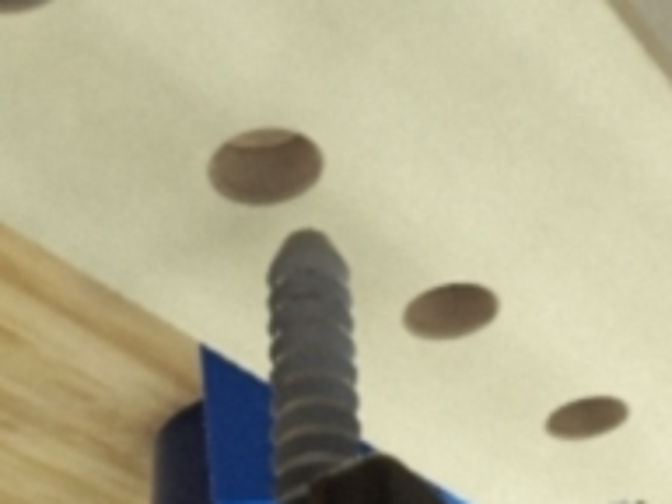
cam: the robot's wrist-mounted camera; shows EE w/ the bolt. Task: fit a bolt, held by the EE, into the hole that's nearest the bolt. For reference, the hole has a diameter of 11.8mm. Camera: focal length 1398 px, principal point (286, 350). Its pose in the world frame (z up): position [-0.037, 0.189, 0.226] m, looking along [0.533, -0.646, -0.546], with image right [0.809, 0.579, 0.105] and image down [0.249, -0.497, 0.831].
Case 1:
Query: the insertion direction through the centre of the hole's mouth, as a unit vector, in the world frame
[0.00, 0.00, -1.00]
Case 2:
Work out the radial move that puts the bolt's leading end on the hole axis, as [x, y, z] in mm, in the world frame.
[-4.5, 0.1, 0.0]
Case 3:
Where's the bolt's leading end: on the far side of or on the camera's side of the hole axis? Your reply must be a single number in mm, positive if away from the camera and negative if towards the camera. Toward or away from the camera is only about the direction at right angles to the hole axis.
+3
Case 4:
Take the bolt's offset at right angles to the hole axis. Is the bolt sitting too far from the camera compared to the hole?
Yes
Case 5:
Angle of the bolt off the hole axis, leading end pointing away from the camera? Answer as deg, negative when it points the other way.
+7
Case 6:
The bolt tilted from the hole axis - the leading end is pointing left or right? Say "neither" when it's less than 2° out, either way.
Right
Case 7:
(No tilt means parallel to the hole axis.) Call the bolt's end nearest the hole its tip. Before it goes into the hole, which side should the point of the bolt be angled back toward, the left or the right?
It should be angled back toward the left.
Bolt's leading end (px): (307, 246)
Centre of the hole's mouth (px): (266, 168)
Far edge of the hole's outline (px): (271, 202)
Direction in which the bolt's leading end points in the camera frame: [-0.03, -0.77, 0.64]
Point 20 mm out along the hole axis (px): (284, 313)
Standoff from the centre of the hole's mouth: 9 mm
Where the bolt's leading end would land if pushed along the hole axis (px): (297, 181)
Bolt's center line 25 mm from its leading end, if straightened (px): (334, 442)
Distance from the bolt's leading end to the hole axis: 4 mm
